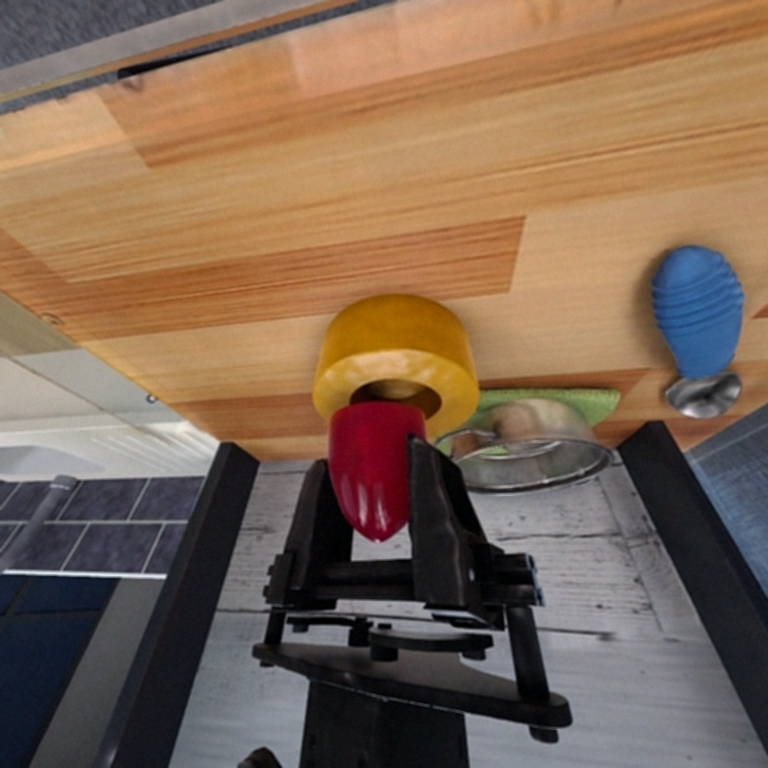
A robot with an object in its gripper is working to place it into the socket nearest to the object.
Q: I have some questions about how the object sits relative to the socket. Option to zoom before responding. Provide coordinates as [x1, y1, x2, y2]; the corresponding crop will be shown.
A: [210, 330, 520, 640]
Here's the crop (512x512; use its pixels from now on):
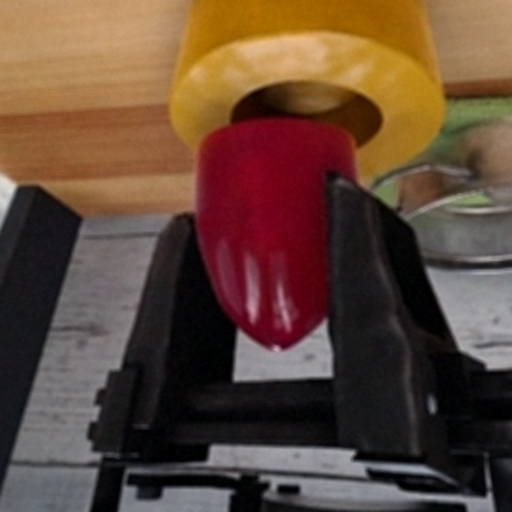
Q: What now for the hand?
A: Swing the object's tail end 5° left and 7° toward the camera, pivoting on its leading end. Move the object 8.1 mm right and 3.3 mm away from the camera. Then guide it straight in.
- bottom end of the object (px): (275, 151)
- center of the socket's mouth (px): (305, 127)
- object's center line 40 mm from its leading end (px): (282, 320)
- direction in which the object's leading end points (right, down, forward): [-0.06, -0.87, 0.49]
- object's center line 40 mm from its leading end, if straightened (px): (267, 317)
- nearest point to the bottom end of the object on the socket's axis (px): (305, 158)
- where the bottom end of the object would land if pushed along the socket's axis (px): (276, 120)
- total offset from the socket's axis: 8.8 mm
